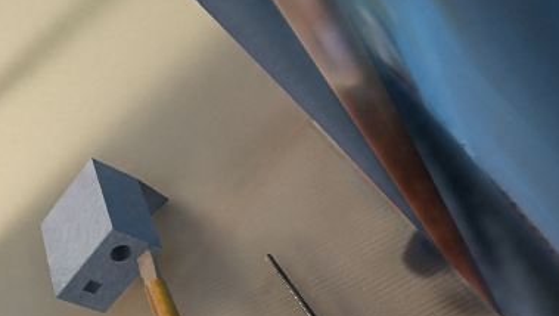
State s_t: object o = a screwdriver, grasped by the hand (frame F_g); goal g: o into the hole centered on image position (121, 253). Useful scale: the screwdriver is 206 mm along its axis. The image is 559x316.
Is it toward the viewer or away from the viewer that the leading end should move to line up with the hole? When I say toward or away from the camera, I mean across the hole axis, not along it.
toward
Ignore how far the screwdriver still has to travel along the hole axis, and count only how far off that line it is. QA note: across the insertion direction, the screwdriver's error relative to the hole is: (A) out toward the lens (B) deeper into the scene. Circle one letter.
B
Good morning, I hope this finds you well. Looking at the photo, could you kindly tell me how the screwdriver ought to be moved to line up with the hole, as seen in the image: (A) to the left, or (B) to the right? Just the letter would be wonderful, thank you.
A
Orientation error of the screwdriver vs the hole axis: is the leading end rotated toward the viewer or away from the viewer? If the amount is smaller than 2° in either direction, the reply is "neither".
neither
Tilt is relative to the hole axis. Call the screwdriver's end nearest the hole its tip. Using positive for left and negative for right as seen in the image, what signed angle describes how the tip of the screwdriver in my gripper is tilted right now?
4°
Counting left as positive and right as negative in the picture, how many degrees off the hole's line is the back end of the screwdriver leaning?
-4°
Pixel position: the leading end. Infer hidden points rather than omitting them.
(143, 254)
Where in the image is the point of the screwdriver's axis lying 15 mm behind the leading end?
(156, 285)
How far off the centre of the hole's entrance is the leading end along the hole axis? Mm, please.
2.1 mm
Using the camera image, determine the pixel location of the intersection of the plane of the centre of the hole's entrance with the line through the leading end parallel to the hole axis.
(142, 250)
